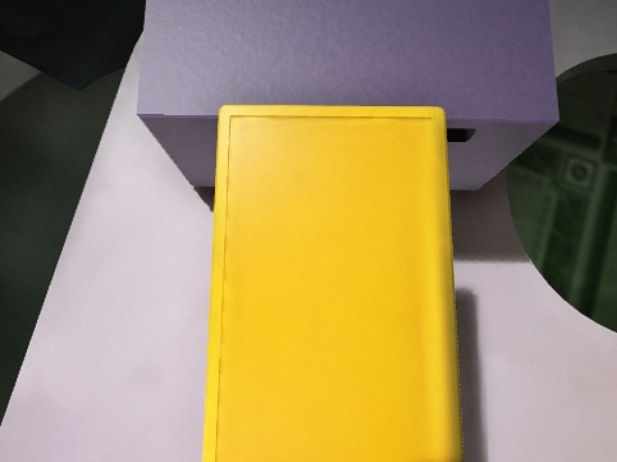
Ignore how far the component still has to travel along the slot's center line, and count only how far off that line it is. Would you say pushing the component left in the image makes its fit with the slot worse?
Yes
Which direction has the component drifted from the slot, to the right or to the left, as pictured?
It has drifted to the left.
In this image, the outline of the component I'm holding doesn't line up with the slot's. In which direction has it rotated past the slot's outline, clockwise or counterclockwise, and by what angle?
Counterclockwise, 3°.
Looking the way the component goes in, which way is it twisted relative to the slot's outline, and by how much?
Counterclockwise, 3°
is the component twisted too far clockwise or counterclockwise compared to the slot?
counterclockwise
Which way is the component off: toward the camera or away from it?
Toward the camera, 22.4 mm.
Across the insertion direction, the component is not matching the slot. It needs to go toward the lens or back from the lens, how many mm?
Back from the lens, 22.4 mm.
